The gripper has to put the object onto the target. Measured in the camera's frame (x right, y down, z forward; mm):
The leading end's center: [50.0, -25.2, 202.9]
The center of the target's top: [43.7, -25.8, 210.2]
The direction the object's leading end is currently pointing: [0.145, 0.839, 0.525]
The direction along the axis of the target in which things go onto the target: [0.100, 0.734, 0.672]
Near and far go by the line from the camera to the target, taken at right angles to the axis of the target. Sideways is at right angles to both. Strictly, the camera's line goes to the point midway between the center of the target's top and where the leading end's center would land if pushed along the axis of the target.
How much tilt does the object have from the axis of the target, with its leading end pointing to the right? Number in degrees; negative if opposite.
5
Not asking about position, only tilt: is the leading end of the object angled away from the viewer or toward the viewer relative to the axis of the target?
Toward
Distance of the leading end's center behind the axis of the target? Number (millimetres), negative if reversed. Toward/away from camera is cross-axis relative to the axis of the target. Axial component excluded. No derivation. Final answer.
-4.3
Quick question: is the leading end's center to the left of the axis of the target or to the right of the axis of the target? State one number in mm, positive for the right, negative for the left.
7.7
